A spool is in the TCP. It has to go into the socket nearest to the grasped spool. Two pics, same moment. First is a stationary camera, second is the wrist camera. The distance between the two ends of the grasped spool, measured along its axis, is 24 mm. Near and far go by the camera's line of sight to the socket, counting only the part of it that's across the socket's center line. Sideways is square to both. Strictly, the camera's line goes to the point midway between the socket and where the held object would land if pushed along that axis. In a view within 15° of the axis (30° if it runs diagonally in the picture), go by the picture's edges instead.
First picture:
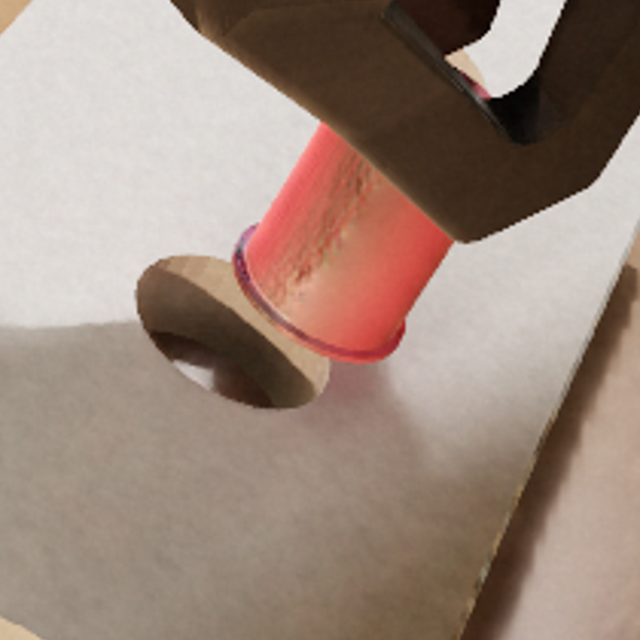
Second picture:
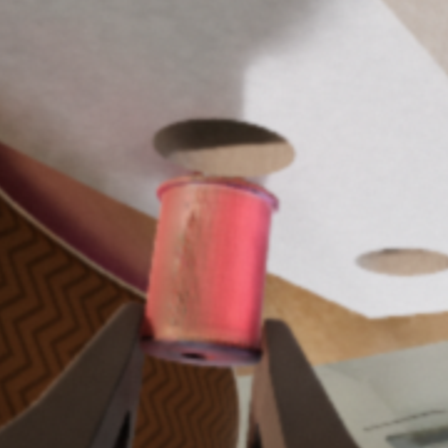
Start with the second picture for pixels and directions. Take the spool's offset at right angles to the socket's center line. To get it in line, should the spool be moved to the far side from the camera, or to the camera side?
To the camera side, 7.5 mm.
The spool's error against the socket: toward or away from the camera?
Away
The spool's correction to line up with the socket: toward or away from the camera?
Toward
